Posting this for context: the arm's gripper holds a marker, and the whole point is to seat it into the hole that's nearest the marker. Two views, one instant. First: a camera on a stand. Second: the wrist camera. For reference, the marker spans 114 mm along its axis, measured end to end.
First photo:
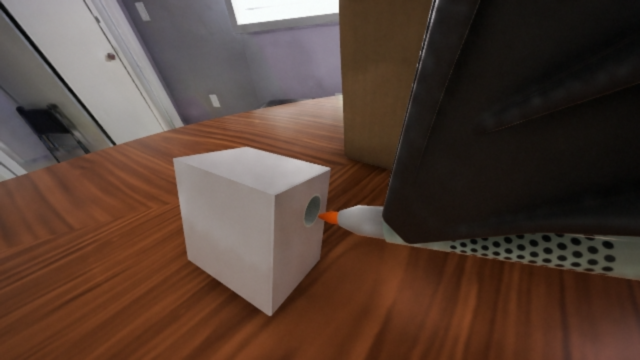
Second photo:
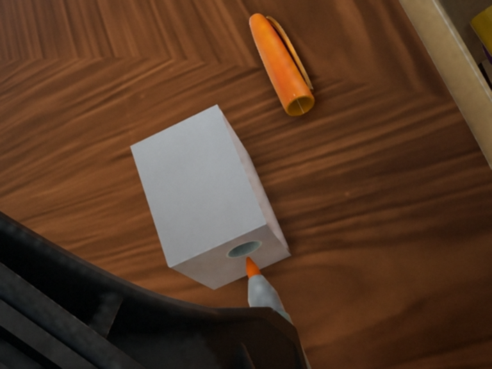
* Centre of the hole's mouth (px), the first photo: (312, 210)
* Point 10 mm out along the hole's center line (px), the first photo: (336, 218)
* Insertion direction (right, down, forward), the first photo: [-0.87, -0.25, 0.43]
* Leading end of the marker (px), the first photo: (317, 216)
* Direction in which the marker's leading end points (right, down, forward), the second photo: [-0.30, -0.72, 0.62]
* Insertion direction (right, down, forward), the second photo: [-0.35, -0.84, 0.41]
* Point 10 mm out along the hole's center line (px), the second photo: (254, 275)
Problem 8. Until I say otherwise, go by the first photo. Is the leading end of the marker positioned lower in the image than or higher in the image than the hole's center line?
Lower
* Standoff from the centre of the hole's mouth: 2.4 mm
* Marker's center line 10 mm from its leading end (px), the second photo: (256, 280)
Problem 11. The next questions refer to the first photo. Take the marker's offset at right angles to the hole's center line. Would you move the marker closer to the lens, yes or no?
Yes
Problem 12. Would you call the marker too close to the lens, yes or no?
No
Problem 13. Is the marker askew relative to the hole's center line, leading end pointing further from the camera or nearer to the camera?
Further
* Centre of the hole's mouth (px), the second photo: (244, 249)
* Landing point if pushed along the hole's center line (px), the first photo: (312, 214)
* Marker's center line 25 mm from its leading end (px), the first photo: (384, 222)
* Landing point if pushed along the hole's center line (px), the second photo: (245, 250)
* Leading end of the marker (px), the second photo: (247, 256)
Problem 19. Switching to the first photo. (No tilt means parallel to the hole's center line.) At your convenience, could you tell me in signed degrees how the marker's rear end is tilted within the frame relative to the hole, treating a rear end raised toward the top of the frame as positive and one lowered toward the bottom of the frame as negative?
+13°
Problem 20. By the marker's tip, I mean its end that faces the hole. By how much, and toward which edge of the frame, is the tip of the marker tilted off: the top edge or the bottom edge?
13° toward the bottom edge
